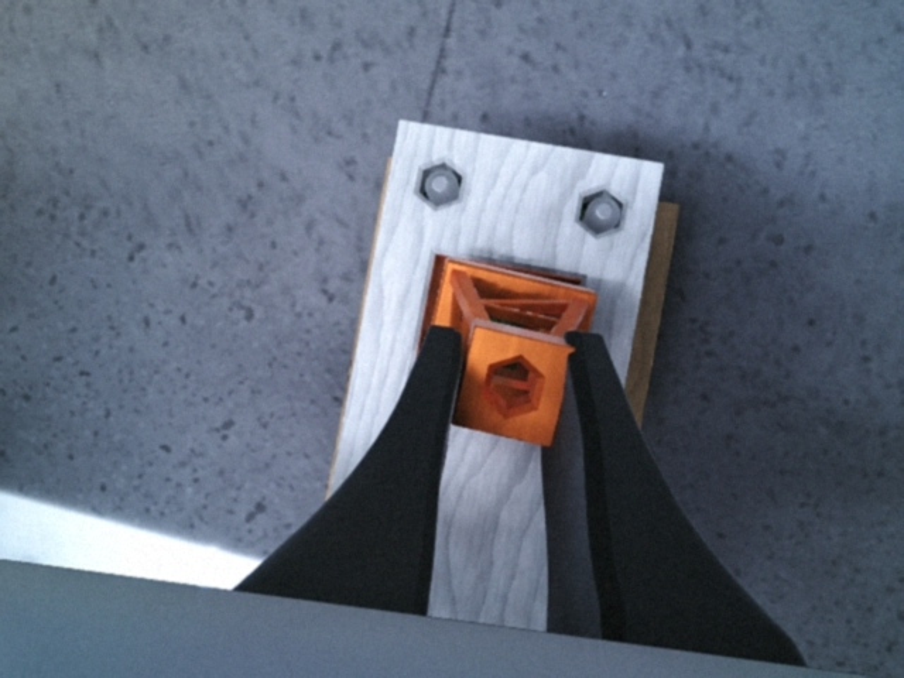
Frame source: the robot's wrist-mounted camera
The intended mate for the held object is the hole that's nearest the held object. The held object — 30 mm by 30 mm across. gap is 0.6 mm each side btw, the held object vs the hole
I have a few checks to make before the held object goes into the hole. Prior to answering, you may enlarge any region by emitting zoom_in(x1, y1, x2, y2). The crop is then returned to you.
zoom_in(370, 130, 730, 490)
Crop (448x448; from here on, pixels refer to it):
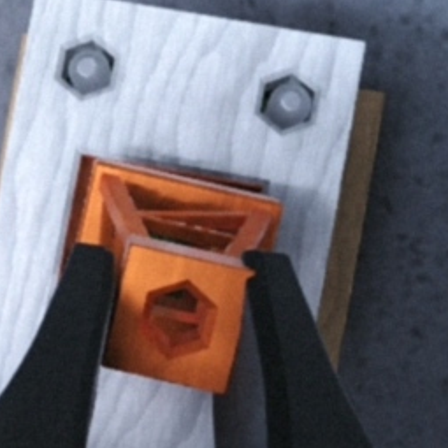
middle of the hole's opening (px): (154, 260)
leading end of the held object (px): (164, 266)
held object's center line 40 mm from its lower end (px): (177, 318)
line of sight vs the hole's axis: 3°
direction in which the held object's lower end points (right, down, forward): [0.01, -0.16, 0.99]
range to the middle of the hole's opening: 21.2 cm
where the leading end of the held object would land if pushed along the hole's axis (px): (165, 267)
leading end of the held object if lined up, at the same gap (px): (154, 258)
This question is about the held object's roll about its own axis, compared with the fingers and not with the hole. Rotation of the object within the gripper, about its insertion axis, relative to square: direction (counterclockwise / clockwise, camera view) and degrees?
clockwise, 6°
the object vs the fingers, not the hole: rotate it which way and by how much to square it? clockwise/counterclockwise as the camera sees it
counterclockwise, 6°
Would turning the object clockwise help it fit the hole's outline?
No.
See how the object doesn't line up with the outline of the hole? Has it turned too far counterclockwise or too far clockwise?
clockwise
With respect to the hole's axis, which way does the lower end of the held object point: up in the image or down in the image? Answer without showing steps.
up
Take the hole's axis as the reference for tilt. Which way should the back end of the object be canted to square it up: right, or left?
It should be canted left.
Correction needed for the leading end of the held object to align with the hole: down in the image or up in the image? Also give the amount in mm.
up, 1 mm
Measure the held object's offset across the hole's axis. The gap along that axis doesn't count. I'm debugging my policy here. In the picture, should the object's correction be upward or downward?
Upward
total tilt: 12°
